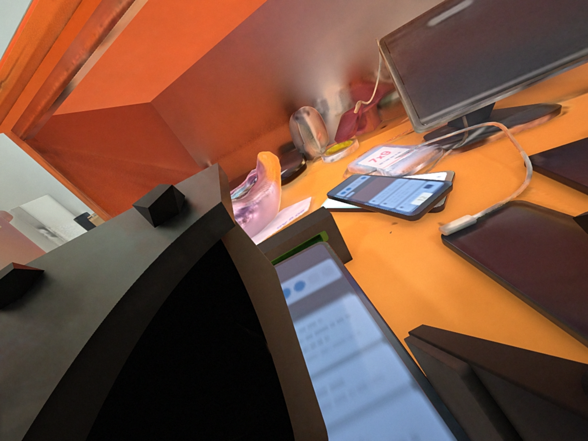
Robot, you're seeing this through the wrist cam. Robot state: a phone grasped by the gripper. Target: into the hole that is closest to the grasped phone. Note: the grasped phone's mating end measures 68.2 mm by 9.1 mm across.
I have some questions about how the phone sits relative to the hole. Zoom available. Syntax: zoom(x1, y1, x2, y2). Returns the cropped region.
zoom(30, 91, 380, 441)
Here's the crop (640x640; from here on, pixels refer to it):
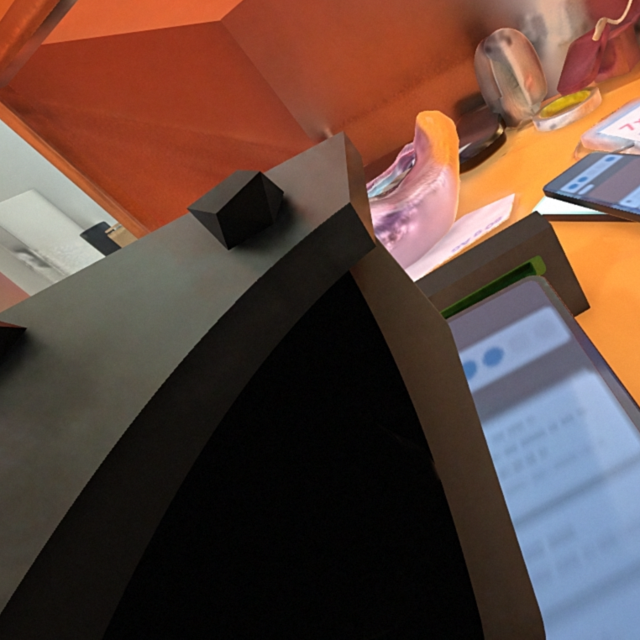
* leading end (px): [477, 310]
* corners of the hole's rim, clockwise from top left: [419, 325], [530, 260], [538, 275], [430, 338]
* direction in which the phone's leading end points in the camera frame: [-0.21, -0.40, 0.89]
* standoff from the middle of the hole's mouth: 28.6 mm
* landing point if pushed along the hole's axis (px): [466, 279]

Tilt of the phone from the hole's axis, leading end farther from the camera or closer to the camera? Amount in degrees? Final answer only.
0 deg

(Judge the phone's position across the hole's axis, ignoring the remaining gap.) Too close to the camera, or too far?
Too close.

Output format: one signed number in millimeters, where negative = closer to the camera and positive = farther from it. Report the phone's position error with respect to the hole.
-15.8

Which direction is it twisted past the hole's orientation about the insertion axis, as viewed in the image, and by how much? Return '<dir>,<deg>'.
clockwise,2
